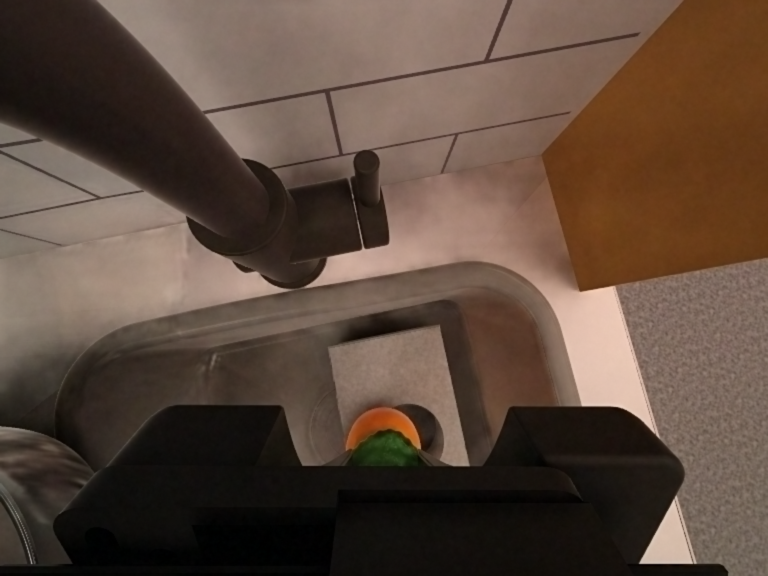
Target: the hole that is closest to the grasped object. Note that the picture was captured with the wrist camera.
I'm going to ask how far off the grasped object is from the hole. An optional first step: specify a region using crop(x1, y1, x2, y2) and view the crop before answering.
crop(280, 330, 510, 560)
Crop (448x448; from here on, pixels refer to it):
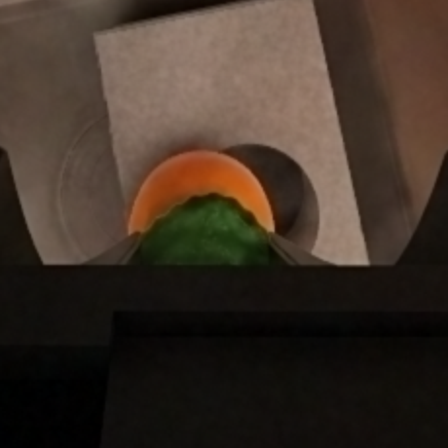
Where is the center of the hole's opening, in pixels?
[250, 216]
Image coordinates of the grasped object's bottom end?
[201, 219]
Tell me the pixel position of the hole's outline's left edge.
[180, 226]
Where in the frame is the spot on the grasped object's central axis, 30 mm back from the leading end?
[201, 258]
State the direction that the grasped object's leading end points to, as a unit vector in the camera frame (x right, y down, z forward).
[0.00, 0.18, 0.98]
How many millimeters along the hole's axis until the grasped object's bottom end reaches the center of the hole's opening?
1.4 mm
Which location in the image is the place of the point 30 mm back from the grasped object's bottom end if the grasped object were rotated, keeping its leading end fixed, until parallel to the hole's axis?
[202, 265]
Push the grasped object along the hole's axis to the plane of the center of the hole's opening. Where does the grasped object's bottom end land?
[201, 218]
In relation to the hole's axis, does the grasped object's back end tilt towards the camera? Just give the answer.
yes
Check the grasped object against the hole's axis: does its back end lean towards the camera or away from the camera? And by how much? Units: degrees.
towards, 3.2 degrees
